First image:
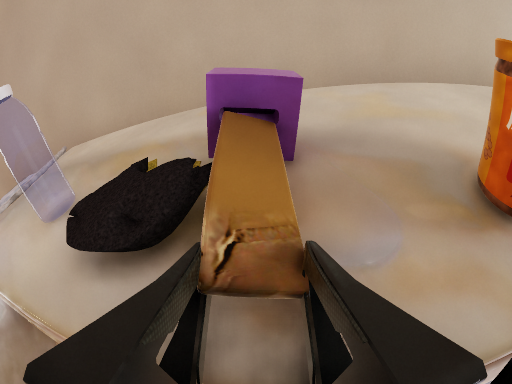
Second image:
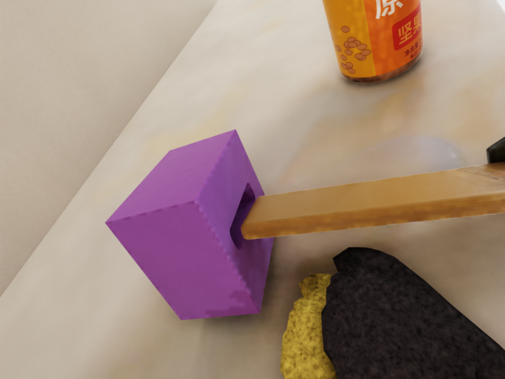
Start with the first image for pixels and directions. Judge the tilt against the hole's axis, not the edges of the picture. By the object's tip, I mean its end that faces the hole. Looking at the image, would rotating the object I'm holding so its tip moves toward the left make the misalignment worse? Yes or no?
Yes

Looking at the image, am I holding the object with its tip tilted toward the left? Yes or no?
Yes

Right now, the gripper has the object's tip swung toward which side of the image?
Left

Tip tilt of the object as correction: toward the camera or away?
As correction, the tip should be tilted 6.8° away from the camera.

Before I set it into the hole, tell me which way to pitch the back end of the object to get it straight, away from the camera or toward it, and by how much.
Toward the camera by 6.8°

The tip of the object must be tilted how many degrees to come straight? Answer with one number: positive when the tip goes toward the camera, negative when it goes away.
-6.8°

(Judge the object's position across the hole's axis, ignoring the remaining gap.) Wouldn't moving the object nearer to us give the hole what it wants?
Yes

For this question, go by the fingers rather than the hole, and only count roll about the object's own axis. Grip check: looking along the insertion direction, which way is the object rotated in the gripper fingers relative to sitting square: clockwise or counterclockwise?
Clockwise

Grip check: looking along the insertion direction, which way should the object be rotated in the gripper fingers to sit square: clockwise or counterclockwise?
Counterclockwise

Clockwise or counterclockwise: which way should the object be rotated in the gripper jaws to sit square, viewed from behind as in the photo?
Counterclockwise

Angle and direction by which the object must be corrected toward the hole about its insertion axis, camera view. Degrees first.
13.9° counterclockwise

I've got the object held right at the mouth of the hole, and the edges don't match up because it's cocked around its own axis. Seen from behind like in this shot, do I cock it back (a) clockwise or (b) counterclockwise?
b
